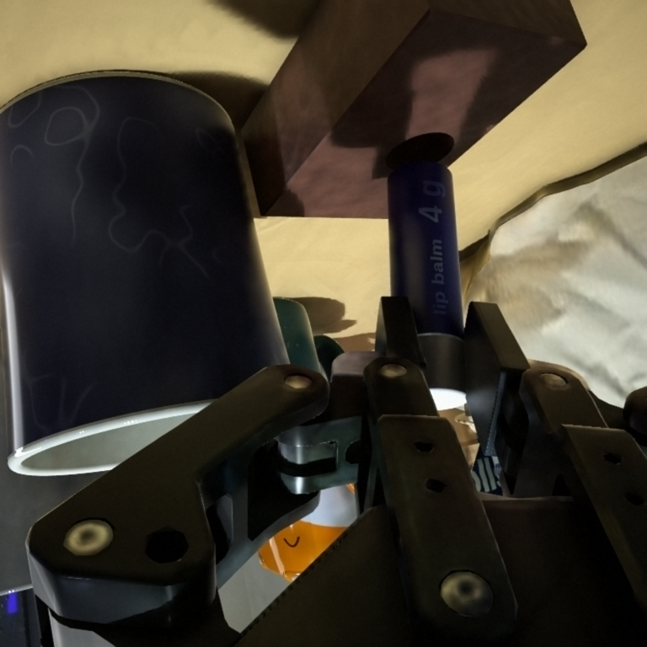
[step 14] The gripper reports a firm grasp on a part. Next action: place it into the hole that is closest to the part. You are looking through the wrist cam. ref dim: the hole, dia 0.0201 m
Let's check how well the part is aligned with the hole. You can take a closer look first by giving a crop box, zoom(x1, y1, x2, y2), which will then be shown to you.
zoom(250, 80, 580, 410)
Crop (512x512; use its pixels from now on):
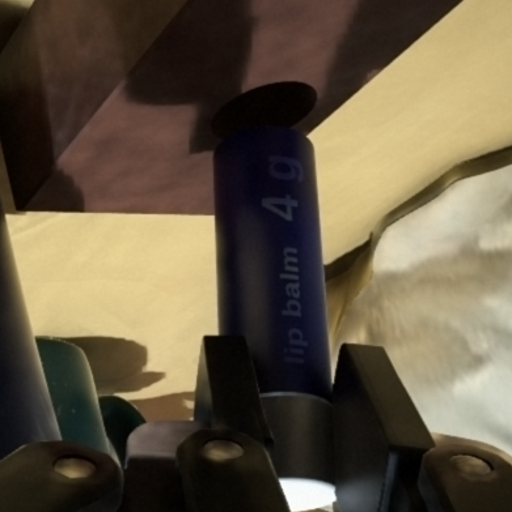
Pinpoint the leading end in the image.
[263, 154]
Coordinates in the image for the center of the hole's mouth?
[263, 113]
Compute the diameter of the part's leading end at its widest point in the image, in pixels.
102 px
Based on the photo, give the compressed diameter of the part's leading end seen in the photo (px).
58 px
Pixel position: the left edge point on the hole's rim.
[211, 131]
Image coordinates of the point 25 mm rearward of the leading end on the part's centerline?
[269, 271]
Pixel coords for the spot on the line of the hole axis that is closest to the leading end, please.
[270, 136]
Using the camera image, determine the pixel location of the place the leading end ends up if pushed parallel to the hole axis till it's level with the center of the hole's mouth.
[256, 131]
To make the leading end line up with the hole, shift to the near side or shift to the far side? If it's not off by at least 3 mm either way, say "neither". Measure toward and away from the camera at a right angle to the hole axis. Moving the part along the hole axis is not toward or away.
near side
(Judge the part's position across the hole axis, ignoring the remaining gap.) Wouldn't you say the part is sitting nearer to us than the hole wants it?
No
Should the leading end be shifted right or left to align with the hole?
right
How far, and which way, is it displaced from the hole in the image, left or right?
2.3 mm left
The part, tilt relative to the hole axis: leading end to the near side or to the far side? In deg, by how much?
far side, 11°
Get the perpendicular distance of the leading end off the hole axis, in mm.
6.5 mm
